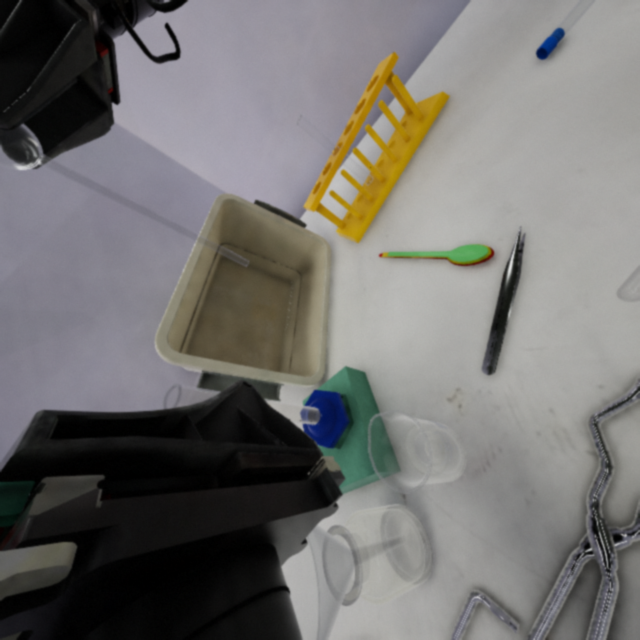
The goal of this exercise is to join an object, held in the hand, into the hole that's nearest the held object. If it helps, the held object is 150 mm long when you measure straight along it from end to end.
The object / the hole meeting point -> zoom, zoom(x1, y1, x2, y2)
zoom(130, 290, 440, 600)
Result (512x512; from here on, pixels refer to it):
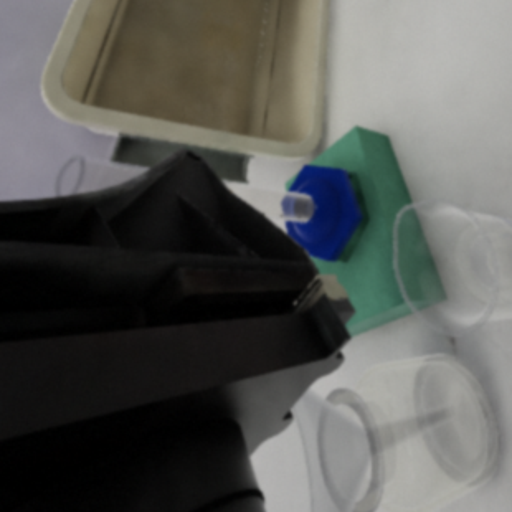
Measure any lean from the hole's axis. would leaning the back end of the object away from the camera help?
yes
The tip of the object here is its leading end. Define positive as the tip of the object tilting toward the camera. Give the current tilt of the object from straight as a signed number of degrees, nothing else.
-16
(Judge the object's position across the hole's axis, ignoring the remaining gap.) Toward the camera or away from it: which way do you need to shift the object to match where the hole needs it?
Away
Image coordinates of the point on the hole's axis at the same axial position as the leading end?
(315, 210)
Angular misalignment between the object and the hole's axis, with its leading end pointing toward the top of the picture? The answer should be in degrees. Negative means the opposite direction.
0
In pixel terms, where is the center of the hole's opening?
(336, 212)
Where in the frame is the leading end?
(321, 210)
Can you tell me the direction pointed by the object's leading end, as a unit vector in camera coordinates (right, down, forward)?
[0.58, 0.38, 0.72]
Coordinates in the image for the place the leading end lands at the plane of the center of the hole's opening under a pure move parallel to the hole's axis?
(342, 212)
